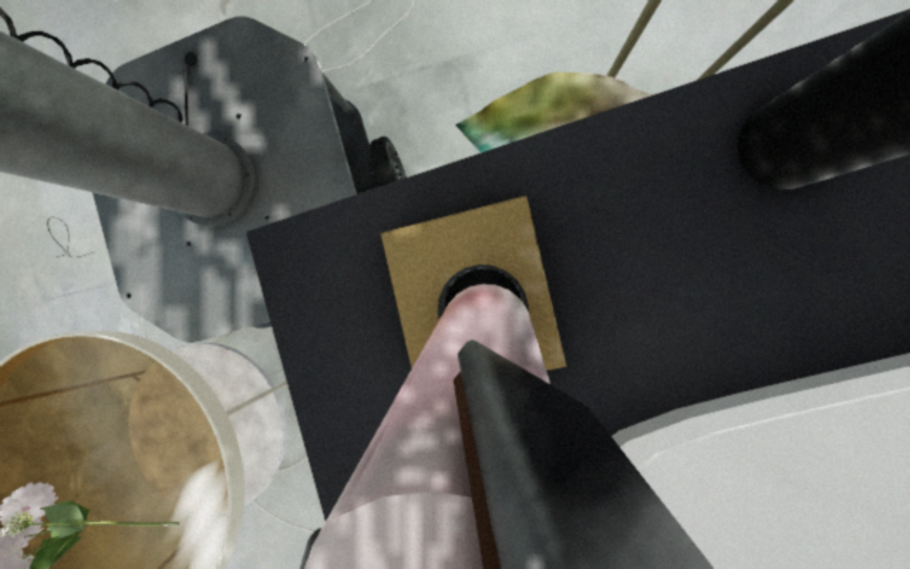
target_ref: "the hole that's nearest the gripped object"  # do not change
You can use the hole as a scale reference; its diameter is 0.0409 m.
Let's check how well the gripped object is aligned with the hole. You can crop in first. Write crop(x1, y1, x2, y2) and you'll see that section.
crop(300, 169, 700, 569)
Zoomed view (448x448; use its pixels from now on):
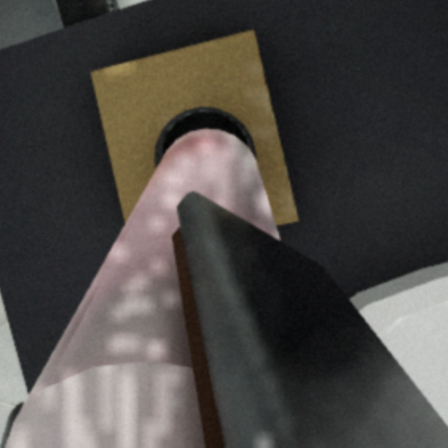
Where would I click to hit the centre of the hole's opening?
[204, 157]
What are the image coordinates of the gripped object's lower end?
[208, 177]
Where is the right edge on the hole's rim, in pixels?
[252, 158]
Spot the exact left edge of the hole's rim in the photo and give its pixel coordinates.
[157, 157]
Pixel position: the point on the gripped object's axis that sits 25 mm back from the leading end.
[205, 200]
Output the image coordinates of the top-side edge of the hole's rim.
[204, 110]
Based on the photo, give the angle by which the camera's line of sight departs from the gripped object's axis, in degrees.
19.3
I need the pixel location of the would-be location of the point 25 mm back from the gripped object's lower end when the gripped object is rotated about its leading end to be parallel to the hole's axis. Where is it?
[207, 187]
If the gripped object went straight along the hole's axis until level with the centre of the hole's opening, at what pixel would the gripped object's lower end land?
[209, 173]
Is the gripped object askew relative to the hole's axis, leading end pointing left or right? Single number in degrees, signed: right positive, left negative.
+1.0
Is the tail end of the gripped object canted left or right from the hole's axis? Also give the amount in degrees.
1.0° left
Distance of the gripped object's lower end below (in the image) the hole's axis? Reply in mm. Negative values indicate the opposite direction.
+7
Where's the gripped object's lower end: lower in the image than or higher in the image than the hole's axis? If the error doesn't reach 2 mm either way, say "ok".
lower
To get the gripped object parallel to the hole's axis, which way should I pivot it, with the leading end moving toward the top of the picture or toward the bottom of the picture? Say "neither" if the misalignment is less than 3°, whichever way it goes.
down
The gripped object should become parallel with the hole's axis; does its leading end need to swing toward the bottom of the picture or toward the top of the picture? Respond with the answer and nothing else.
down
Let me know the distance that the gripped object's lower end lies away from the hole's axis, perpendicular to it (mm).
7
